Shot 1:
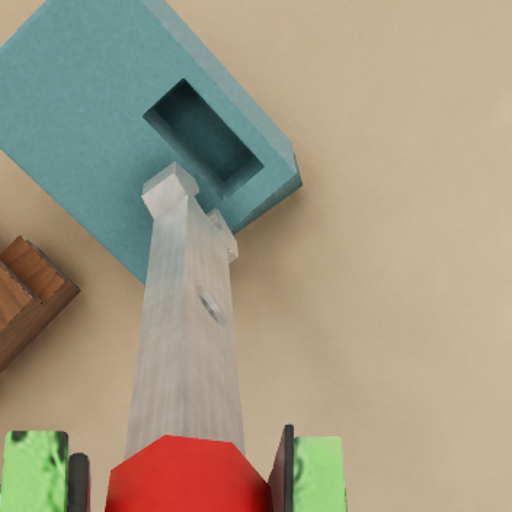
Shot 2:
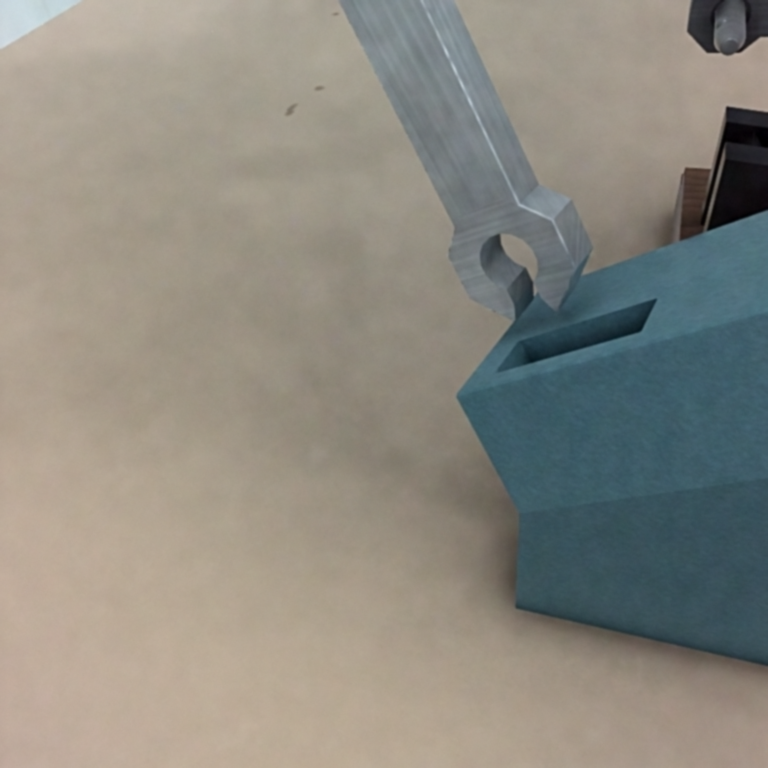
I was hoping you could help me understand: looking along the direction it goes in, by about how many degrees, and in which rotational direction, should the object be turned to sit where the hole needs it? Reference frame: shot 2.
6° counterclockwise

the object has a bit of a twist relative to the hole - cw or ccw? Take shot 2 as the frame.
cw

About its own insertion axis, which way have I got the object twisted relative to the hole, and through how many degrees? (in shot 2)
Clockwise, through 6 degrees.

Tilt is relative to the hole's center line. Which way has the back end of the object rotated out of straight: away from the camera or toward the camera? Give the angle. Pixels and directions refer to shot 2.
Toward the camera, 4°

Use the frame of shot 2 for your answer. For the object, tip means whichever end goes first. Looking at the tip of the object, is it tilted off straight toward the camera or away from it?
Away

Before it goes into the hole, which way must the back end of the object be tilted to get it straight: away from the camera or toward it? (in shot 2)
The back end must be tilted 4° away from the camera.

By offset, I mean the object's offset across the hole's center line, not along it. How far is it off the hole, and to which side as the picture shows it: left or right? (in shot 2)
2.4 mm to the left

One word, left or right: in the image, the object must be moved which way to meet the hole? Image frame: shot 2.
right

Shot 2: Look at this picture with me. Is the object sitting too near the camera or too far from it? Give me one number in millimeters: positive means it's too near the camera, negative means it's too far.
-15.9 mm
